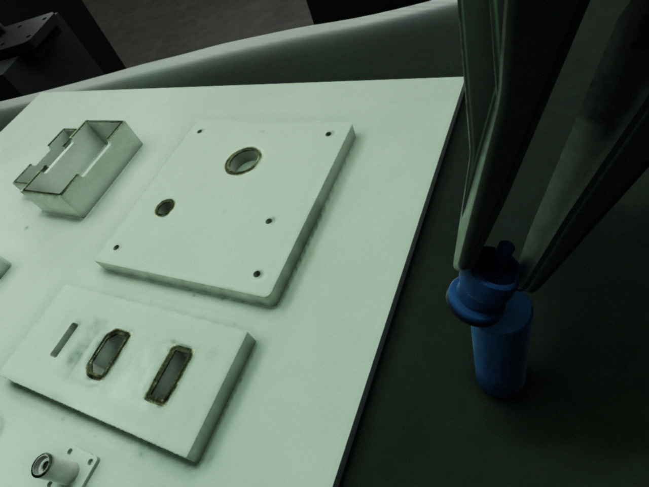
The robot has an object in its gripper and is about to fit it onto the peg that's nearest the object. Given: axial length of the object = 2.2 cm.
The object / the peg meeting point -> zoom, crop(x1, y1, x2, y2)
crop(370, 190, 580, 400)
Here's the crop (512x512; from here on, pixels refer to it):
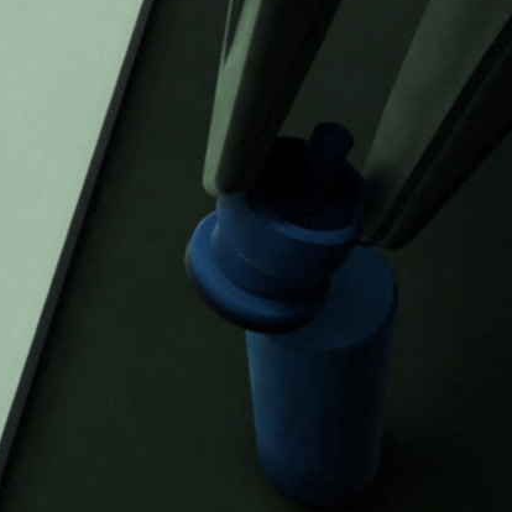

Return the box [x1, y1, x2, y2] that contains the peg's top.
[241, 224, 398, 353]

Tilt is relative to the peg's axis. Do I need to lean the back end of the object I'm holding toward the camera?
Yes.

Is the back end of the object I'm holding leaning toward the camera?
No.

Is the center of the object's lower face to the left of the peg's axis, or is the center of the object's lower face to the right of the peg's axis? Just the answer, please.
left

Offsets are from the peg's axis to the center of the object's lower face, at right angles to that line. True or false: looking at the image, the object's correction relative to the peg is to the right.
True

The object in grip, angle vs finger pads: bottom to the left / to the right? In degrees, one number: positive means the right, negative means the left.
0

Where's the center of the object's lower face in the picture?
(252, 277)

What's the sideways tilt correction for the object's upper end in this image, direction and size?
Left, 21°

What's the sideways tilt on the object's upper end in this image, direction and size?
Right, 21°

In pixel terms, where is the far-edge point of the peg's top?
(313, 223)

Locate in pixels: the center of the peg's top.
(317, 286)

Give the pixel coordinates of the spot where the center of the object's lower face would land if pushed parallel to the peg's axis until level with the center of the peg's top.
(255, 311)

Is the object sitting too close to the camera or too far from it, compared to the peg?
Too close

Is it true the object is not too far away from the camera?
Yes

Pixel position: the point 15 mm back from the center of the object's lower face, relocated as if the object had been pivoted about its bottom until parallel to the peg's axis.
(245, 199)
